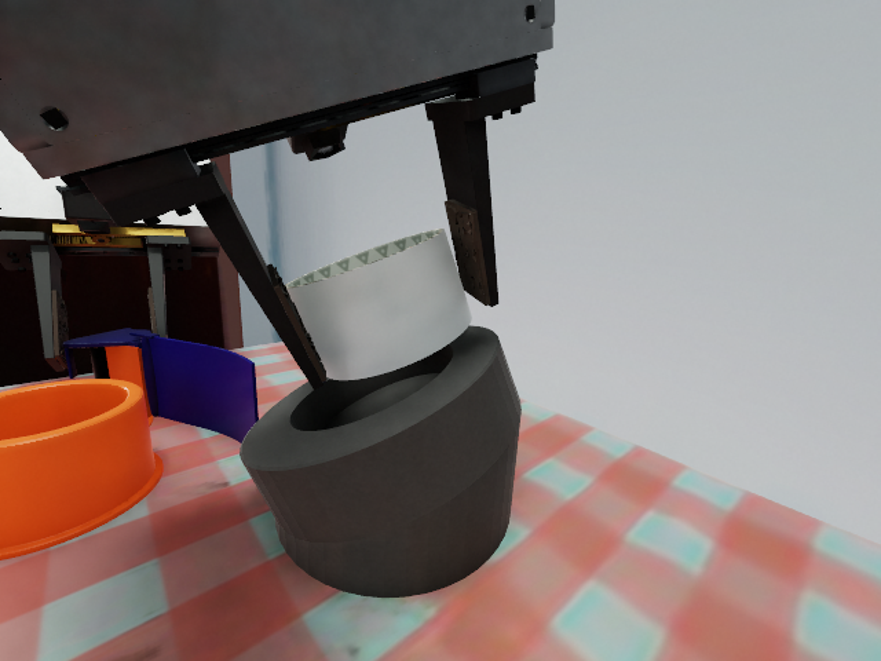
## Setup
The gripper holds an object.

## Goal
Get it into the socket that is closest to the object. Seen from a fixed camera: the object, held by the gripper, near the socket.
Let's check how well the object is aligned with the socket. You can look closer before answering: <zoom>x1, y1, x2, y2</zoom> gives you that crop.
<zoom>220, 100, 630, 510</zoom>
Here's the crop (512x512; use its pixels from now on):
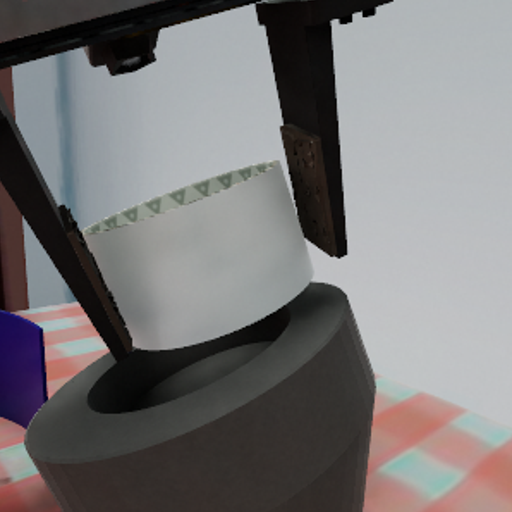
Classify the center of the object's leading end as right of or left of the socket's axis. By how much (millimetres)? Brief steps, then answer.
Leading end at (220, 297), socket at (190, 349)
Gap along the axis ≈ 12.0 mm
Pushed straight in, it lands at (231, 323)
Its miss has a component of 47.5 px right
Scale that way ≈ 2.49 px/mm
Offset = 47.5 / 2.49 = 19.1 mm
So: Right, 19.1 mm
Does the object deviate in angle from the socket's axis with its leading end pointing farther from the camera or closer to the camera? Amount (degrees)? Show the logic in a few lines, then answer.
If it were straight, the object would be seen about 77° from end-on
It's seen about 73° from end-on
Its back end leans 77 - 73 = 4° closer to the camera, so its leading end points farther from the camera
So: Farther, 4°
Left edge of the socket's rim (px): (87, 395)
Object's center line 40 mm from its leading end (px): (184, 205)
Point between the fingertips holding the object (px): (226, 286)
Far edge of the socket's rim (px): (184, 323)
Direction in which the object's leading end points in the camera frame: [0.32, 0.89, 0.32]
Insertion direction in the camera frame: [0.35, 0.90, 0.25]
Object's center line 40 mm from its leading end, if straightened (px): (182, 205)
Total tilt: 5°
